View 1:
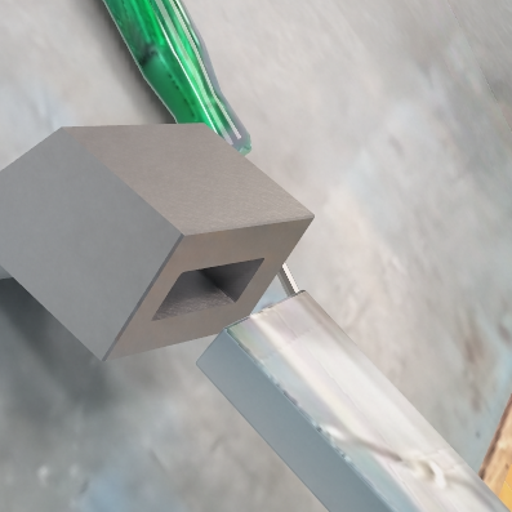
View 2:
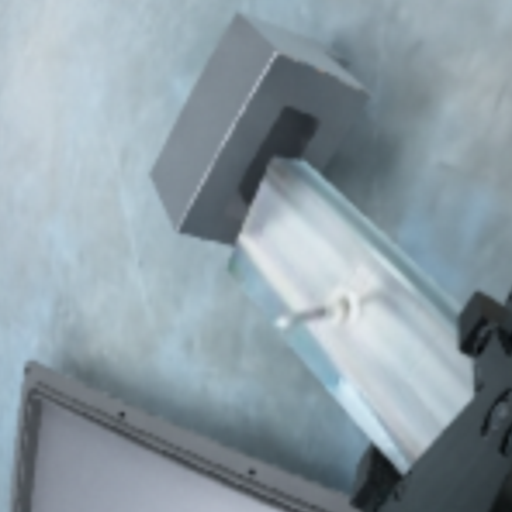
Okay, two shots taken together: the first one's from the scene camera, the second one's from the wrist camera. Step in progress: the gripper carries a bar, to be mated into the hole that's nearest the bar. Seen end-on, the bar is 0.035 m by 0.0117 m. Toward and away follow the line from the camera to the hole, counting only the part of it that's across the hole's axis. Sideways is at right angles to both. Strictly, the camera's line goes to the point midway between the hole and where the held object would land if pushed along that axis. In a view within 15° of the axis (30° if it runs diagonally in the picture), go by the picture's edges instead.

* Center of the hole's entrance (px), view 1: [210, 288]
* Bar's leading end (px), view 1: [249, 322]
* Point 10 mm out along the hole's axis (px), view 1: [242, 317]
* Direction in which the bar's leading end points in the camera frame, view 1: [-0.63, -0.70, 0.32]
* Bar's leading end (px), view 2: [263, 214]
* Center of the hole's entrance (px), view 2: [271, 167]
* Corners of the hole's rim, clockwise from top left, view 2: [285, 104], [323, 120], [259, 225], [221, 214]
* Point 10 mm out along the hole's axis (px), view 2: [283, 184]
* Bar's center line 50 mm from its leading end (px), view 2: [367, 324]
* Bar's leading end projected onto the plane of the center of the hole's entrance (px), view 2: [246, 188]
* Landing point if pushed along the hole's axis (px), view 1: [199, 278]
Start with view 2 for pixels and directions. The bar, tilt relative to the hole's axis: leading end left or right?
Left
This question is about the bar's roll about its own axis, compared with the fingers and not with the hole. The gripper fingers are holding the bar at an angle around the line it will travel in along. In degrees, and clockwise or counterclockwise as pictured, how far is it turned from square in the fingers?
6 degrees, counterclockwise
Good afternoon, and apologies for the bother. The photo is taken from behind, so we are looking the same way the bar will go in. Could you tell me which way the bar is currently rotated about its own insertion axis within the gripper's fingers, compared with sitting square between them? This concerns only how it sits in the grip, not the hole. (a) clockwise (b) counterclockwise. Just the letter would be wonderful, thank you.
b
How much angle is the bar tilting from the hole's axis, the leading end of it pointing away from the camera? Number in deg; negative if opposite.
-5
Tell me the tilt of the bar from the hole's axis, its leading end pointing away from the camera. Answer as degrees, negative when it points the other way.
-5
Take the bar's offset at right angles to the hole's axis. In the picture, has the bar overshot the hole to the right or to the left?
It has overshot to the left.
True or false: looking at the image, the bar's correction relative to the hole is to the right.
True
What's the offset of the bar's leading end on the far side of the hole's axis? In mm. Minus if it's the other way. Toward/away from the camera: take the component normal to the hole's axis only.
1.0
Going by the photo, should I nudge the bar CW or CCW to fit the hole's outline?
Nudge it 6° CW.
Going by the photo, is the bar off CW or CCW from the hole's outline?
It's off 6° CCW.
